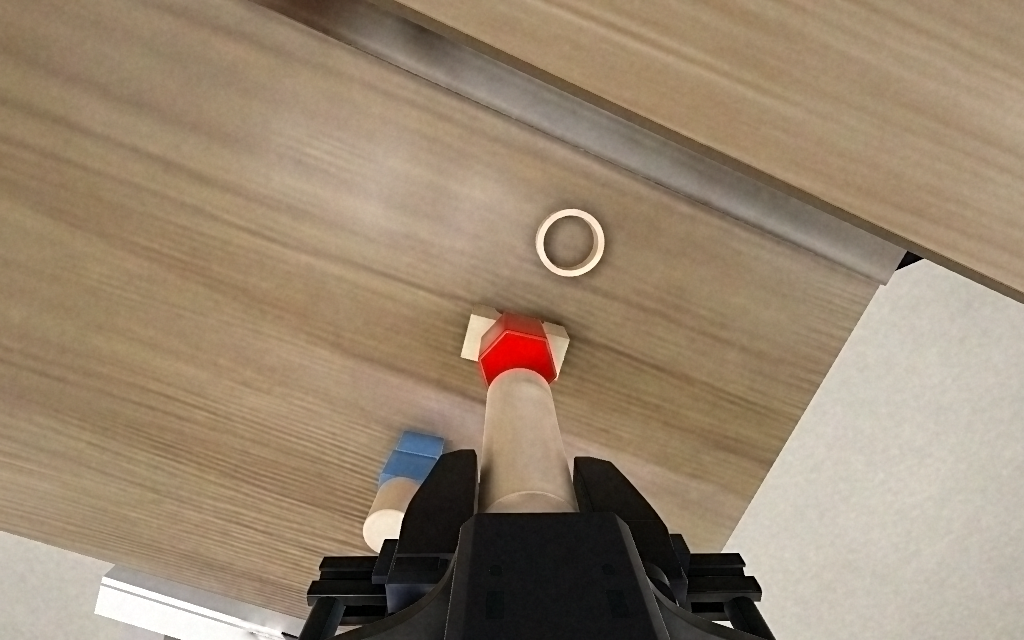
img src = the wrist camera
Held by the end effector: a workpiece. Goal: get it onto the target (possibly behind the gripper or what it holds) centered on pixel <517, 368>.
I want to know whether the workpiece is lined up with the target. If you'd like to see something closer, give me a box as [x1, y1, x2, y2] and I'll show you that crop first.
[310, 260, 610, 560]
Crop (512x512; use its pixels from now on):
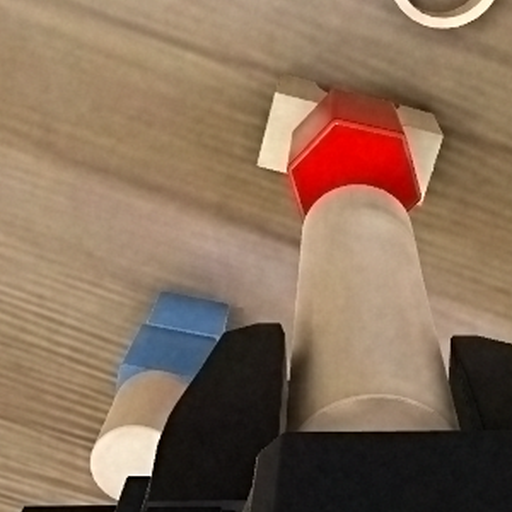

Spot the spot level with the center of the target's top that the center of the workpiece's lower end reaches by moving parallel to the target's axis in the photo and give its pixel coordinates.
(354, 198)

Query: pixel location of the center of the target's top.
(354, 184)

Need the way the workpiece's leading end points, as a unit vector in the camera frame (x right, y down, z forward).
[-0.02, -0.26, 0.96]

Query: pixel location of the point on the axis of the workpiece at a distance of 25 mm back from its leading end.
(361, 279)

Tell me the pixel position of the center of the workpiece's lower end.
(357, 233)

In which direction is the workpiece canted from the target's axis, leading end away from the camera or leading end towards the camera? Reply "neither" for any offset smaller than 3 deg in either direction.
neither

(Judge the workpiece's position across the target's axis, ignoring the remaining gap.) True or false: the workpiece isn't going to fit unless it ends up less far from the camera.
True
